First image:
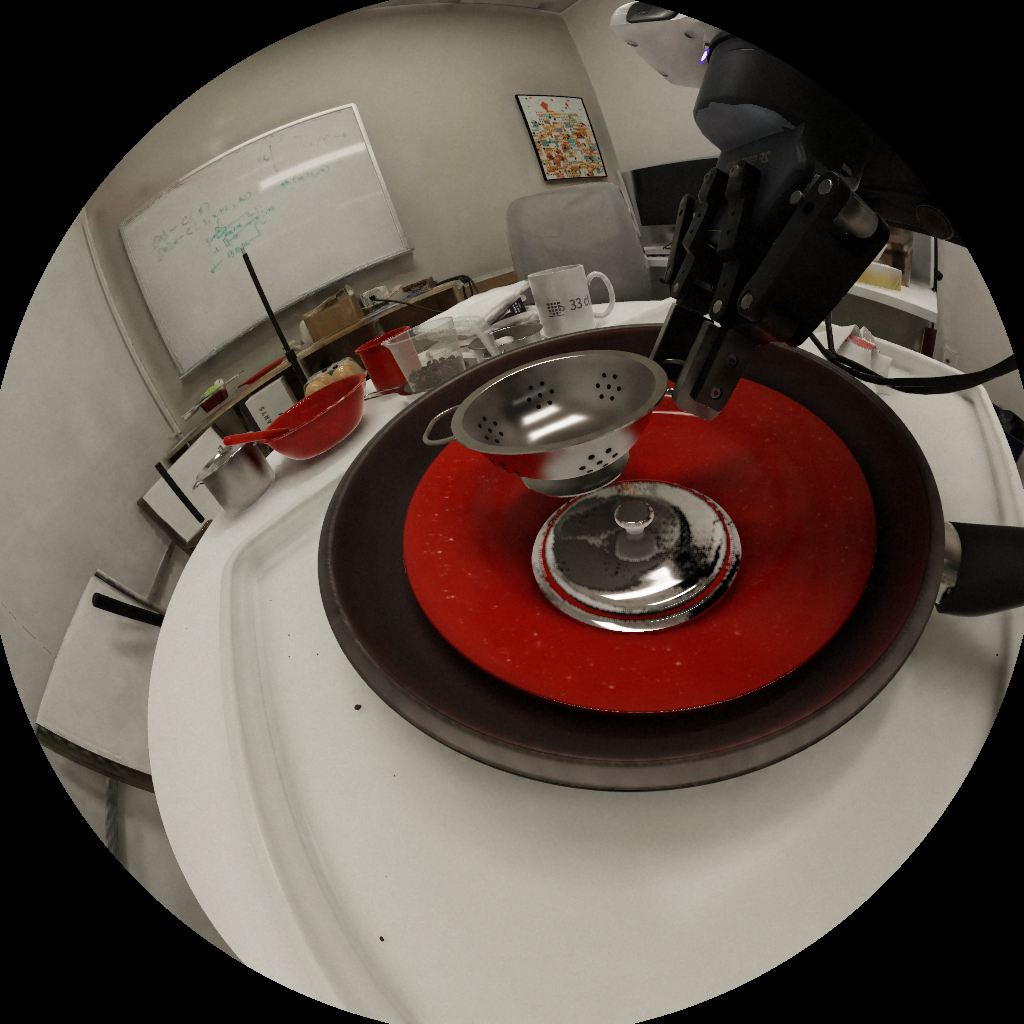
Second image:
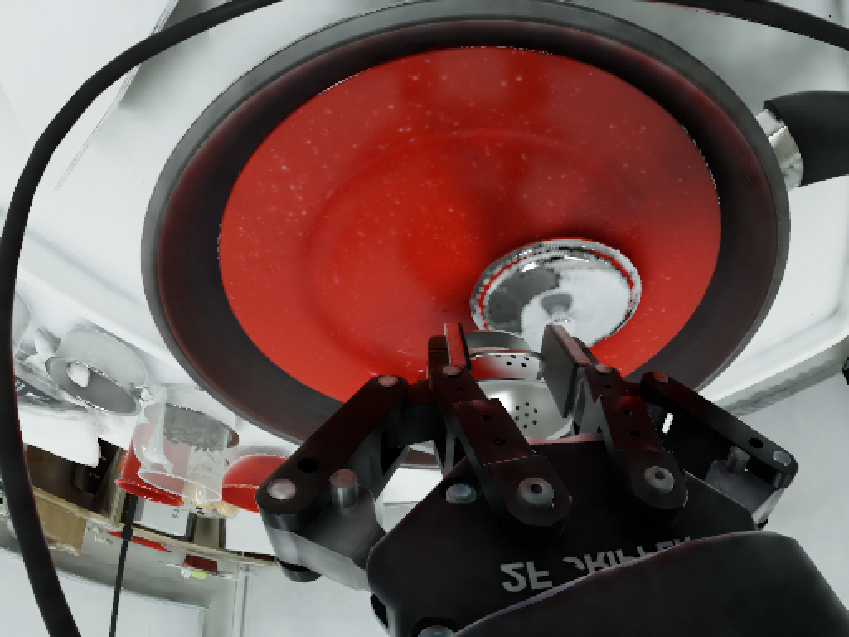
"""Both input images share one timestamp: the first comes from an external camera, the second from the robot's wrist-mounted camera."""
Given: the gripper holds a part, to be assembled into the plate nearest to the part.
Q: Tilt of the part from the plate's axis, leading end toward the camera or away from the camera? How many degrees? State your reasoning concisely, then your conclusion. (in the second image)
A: If it were straight, the part would be seen about 57° from end-on
It's seen about 59° from end-on
Its tail end leans 59 - 57 = 2° away from the camera, so its leading end points toward the camera
Answer: toward, 2°
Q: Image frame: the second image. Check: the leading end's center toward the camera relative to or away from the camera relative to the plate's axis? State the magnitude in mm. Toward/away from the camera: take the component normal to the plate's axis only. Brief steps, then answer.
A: The second image: leading end at (480, 358), plate at (478, 311)
The first image: leading end at (574, 460), plate at (636, 456)
Let g be the gap along the axis, d the offset away from the second image's camera, and s the offset to the right in the second image
s ≈ -1.4 mm
In the second image it looks 26.0 mm out along the axis: 0.78 g + 0.63 d = 26.0
In the first image it looks -31.8 mm across the axis (right is positive): -0.95 d + 0.32 s = -31.8
Solving: g = 6.7 mm, d = 33.0 mm
Answer: away, 33.0 mm
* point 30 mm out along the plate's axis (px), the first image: (631, 405)
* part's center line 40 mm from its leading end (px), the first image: (555, 389)
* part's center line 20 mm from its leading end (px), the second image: (483, 390)
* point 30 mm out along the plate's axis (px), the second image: (483, 362)
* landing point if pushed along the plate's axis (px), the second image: (479, 348)
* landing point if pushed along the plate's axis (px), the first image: (576, 471)
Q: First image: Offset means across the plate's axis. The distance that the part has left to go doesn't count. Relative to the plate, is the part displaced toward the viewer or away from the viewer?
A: Toward the viewer
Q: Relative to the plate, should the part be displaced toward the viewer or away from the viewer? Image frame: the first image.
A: Away from the viewer
